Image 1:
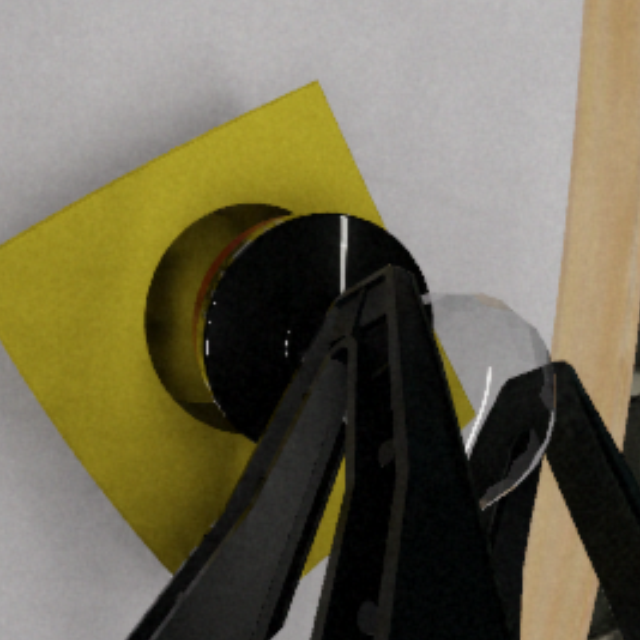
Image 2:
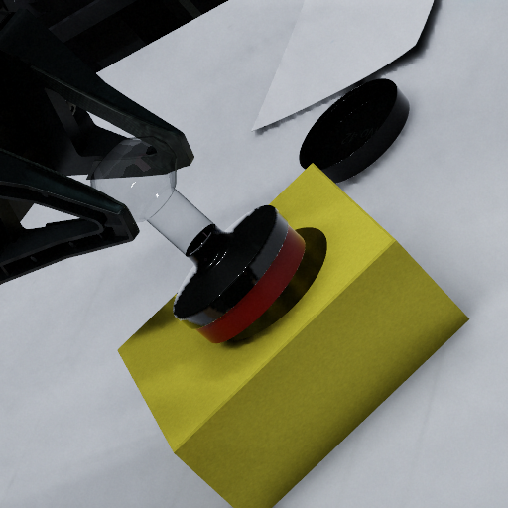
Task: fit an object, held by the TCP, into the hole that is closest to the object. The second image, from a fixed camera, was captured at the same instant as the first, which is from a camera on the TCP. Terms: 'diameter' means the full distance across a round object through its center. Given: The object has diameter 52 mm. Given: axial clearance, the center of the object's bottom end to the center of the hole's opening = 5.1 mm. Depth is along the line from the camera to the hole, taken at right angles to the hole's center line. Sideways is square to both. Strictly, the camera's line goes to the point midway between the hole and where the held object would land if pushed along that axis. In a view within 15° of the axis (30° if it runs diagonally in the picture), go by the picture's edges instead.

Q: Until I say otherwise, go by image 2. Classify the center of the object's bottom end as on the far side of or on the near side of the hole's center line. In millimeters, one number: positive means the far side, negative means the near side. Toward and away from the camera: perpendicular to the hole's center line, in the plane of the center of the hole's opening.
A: -6.2
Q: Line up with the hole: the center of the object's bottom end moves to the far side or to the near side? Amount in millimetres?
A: far side, 6.2 mm
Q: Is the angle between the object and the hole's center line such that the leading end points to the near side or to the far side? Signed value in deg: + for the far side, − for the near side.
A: -8
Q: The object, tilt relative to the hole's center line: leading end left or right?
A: right
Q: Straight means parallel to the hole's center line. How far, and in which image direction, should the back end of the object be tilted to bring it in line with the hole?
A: 3° to the right
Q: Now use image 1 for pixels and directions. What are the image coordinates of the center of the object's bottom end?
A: [298, 324]
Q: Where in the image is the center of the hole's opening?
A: [257, 320]
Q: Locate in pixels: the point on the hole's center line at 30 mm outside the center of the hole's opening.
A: [321, 333]
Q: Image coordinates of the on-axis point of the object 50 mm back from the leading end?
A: [418, 389]
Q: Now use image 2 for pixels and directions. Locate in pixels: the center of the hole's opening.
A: [269, 283]
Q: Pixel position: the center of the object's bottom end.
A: [255, 289]
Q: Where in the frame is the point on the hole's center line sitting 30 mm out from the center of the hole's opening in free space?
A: [215, 228]
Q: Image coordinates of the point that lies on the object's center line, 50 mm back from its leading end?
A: [153, 198]
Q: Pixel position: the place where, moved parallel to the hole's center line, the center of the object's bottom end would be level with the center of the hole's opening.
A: [264, 298]
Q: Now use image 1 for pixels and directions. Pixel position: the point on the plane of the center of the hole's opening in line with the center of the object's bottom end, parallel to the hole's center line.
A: [288, 322]
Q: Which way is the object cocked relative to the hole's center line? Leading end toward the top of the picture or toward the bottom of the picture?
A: up
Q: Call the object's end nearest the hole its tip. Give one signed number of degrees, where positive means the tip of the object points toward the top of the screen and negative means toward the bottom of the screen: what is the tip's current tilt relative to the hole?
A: 8
